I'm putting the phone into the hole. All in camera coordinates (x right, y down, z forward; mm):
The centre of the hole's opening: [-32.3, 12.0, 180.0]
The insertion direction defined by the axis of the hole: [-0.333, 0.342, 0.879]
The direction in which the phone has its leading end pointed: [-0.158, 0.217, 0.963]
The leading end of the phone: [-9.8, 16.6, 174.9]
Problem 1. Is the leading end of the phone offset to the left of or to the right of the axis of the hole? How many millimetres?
20.2 mm right
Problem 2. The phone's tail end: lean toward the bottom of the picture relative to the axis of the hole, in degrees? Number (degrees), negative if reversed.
+8.5
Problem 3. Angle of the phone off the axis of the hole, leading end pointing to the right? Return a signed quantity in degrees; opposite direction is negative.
+10.1
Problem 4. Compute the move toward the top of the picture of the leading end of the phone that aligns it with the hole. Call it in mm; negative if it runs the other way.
+6.2
